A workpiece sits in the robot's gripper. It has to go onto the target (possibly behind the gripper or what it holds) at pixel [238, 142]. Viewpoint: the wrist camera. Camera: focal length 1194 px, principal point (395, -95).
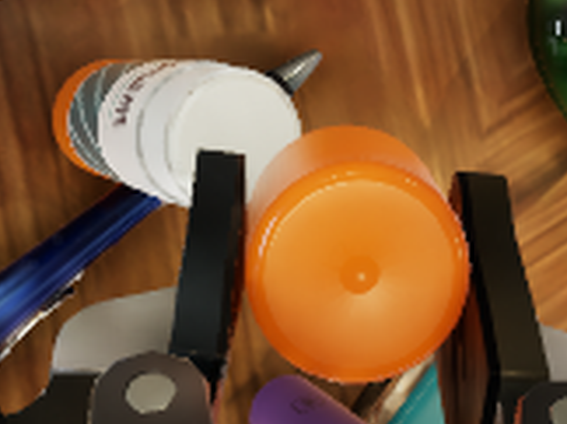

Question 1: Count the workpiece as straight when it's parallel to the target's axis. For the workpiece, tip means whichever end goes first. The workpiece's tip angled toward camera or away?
away
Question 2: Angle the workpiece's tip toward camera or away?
toward
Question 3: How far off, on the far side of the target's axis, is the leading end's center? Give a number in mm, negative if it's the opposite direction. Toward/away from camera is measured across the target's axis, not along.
5.2
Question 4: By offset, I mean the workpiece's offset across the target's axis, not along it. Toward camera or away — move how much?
5.2 mm toward the camera.
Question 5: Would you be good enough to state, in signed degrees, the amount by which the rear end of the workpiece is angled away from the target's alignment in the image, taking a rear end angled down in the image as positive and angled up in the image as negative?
+11.5°
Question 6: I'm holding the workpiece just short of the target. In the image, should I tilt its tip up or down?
Down
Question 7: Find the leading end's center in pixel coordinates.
(345, 221)
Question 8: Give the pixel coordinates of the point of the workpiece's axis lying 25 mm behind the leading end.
(365, 275)
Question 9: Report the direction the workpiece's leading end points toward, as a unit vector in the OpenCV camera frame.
[-0.14, 0.00, 0.99]
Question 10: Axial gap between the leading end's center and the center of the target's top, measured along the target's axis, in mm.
37.4 mm
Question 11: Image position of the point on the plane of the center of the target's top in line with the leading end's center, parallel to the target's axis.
(254, 193)
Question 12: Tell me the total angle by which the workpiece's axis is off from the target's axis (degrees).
19.7 degrees
